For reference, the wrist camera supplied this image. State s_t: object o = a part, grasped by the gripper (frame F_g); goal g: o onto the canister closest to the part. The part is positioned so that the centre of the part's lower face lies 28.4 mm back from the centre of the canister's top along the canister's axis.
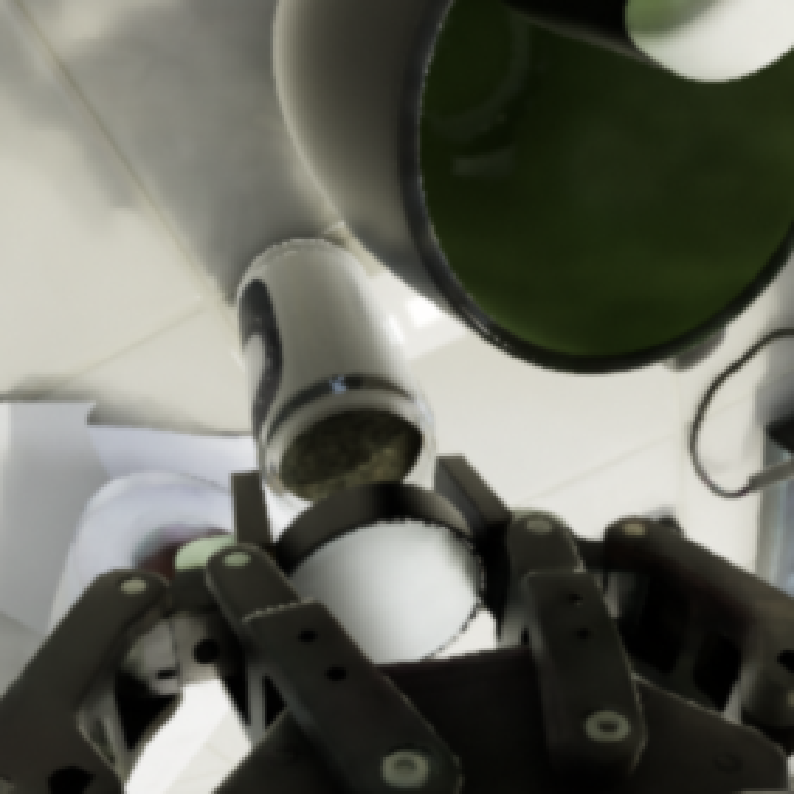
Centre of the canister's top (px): [350, 456]
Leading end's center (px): [369, 569]
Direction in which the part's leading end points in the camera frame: [-0.04, -0.48, 0.87]
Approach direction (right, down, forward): [-0.05, -0.62, 0.78]
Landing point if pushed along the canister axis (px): [346, 479]
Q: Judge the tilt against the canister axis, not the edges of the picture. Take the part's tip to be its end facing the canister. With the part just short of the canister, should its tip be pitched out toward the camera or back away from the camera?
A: Out toward the camera
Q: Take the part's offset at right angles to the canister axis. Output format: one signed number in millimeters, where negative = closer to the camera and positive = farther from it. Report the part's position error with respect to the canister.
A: 7
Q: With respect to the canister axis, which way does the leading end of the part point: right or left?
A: Left
